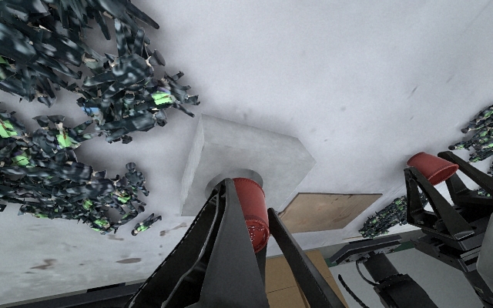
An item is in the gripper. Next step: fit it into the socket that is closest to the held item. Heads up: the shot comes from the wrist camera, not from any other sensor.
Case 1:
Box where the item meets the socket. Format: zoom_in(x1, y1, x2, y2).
zoom_in(180, 140, 280, 240)
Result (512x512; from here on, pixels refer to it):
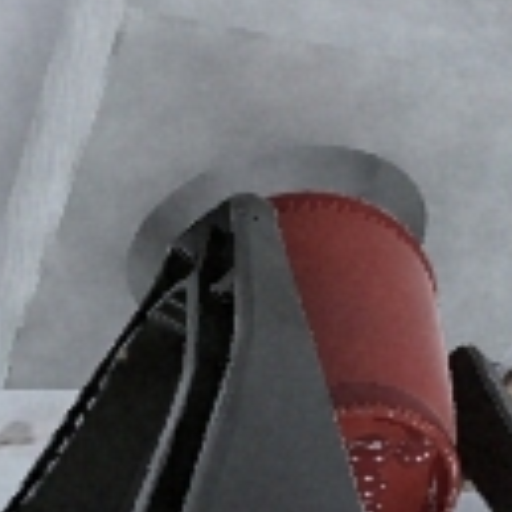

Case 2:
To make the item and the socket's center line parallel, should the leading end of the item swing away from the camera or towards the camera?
towards

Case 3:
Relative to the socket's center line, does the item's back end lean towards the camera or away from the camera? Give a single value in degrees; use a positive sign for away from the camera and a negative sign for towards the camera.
-20
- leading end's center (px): (294, 319)
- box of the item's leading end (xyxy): [144, 189, 434, 436]

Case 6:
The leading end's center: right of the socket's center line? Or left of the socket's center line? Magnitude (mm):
0 mm
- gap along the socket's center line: 11 mm
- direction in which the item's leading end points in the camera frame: [-0.21, -0.34, 0.92]
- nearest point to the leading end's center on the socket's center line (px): (297, 315)
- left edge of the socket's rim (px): (130, 293)
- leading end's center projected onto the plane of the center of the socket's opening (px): (279, 257)
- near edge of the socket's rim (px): (256, 151)
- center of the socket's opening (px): (281, 253)
